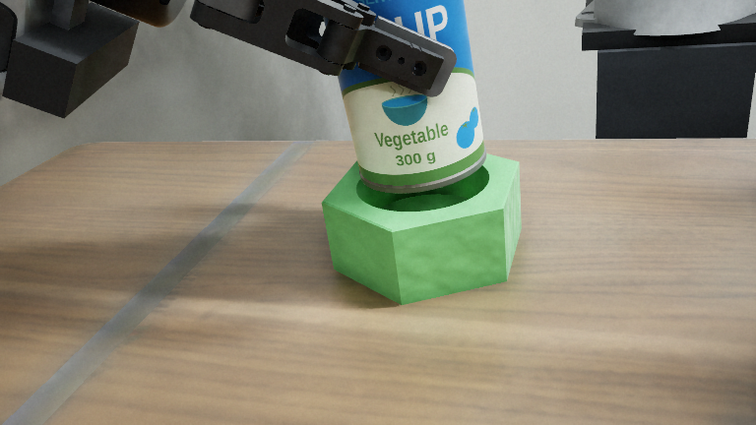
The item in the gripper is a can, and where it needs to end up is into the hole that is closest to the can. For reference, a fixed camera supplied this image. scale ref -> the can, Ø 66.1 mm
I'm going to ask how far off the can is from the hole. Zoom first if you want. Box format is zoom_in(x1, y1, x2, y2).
zoom_in(320, 0, 620, 300)
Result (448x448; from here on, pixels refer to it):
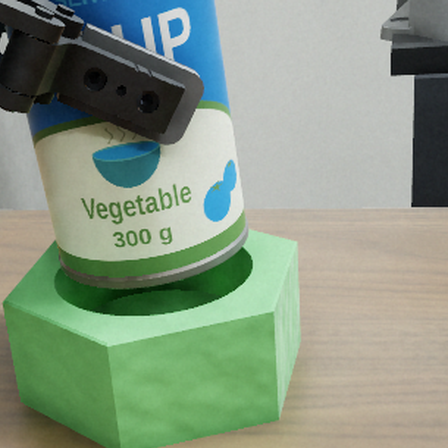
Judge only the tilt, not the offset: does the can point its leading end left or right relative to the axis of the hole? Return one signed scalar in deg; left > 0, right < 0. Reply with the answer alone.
-4
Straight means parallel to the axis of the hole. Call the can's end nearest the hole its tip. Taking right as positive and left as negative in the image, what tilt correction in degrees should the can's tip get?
-4°
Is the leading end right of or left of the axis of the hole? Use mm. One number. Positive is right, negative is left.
1
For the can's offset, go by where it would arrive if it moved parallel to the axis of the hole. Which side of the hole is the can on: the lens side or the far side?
the far side
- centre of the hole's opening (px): (152, 269)
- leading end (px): (153, 244)
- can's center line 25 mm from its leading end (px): (140, 177)
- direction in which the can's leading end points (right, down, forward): [0.20, 0.87, 0.45]
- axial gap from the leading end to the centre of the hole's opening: 4 mm
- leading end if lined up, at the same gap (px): (151, 260)
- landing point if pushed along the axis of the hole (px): (154, 254)
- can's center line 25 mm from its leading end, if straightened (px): (146, 175)
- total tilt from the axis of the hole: 4 deg
